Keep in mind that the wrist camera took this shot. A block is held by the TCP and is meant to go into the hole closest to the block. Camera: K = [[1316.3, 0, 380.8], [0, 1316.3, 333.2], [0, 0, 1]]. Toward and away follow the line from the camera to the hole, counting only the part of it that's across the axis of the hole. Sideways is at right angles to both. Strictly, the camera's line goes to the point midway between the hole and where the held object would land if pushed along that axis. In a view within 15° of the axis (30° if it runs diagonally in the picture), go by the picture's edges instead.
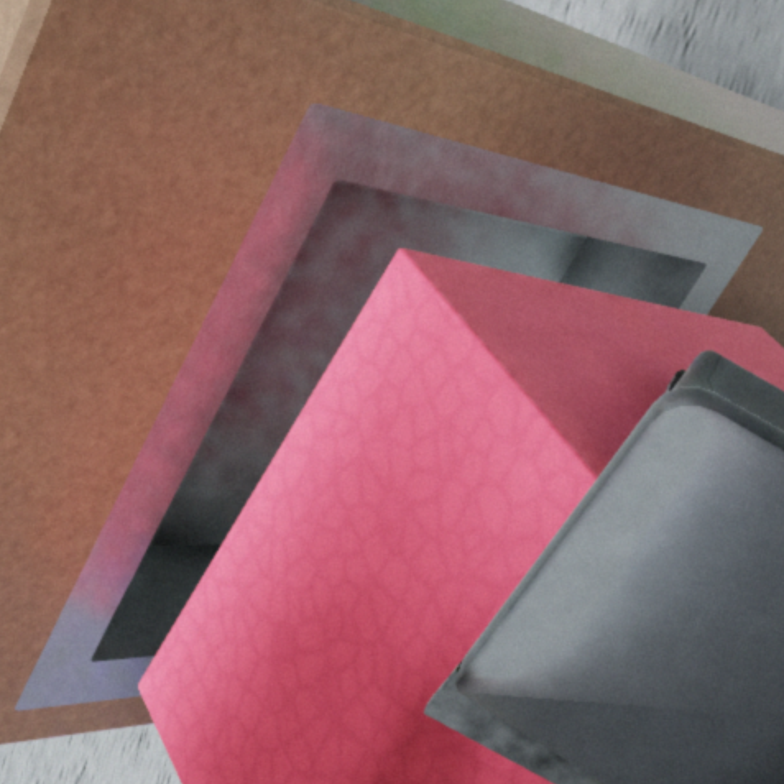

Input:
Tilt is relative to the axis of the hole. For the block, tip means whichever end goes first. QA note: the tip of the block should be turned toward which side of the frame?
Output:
Left
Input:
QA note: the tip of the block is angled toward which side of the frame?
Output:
Right
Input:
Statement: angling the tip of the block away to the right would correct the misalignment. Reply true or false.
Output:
false
